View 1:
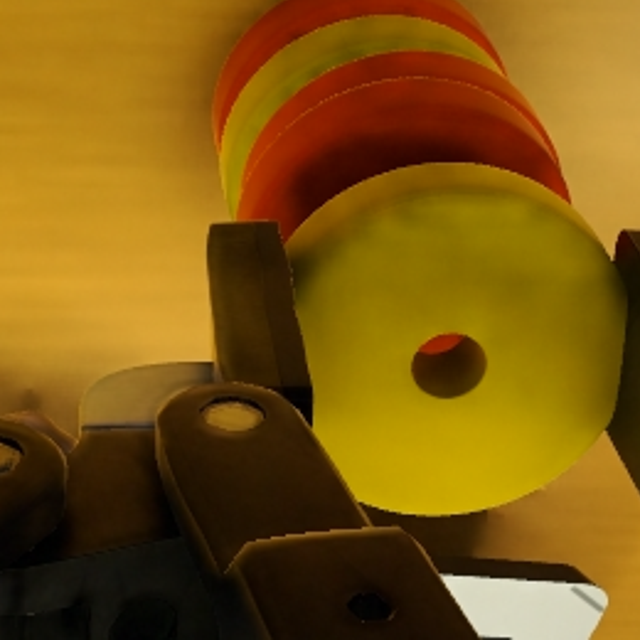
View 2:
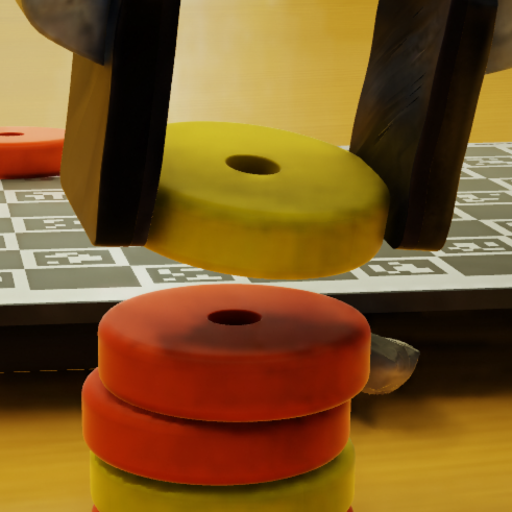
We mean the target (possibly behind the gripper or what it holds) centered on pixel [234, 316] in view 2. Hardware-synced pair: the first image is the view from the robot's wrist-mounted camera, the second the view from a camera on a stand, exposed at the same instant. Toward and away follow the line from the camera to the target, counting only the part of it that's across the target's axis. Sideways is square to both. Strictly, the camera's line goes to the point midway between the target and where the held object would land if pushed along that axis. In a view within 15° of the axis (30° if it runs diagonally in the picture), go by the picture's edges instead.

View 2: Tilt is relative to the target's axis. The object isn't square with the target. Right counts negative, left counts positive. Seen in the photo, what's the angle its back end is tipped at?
-7°

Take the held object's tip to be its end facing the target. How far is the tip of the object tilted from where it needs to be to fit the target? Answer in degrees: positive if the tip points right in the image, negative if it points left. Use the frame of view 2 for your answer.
-7°

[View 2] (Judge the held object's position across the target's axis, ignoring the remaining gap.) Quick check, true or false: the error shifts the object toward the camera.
True

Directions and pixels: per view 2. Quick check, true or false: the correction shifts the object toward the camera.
False

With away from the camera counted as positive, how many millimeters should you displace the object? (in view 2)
1.1 mm

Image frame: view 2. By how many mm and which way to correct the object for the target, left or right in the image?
1.1 mm left

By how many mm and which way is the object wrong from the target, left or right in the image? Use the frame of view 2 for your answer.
1.1 mm right

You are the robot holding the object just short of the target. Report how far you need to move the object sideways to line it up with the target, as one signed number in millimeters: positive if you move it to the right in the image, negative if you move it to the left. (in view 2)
-1.1 mm

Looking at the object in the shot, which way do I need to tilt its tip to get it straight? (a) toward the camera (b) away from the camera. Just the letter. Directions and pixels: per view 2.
a

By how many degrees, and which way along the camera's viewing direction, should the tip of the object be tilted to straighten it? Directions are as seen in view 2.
7° toward the camera

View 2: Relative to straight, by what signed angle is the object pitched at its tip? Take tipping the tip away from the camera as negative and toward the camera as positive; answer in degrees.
-7°
